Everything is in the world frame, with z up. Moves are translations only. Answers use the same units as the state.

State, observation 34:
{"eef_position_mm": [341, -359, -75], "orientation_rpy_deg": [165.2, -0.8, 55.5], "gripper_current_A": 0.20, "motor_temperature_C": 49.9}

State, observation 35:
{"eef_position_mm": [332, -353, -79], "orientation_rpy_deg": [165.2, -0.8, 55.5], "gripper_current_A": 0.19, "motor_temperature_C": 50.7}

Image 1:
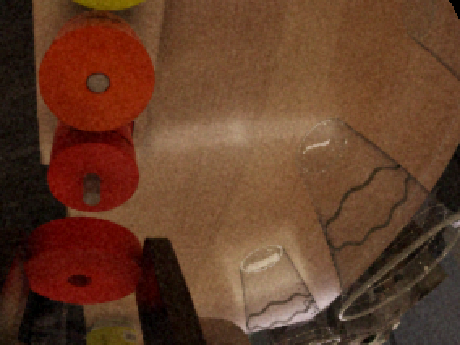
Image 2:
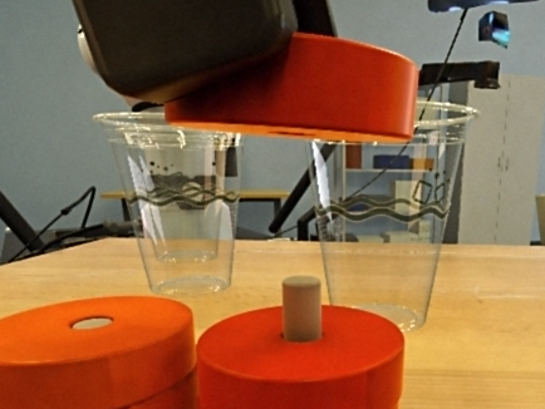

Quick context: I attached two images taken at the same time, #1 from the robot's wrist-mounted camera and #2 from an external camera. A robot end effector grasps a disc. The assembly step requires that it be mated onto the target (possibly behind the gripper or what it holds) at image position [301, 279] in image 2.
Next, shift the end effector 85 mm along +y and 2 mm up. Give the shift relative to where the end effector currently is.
[0, 85, 2]

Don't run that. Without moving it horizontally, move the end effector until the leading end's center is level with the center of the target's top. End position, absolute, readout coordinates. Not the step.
[332, -353, -103]
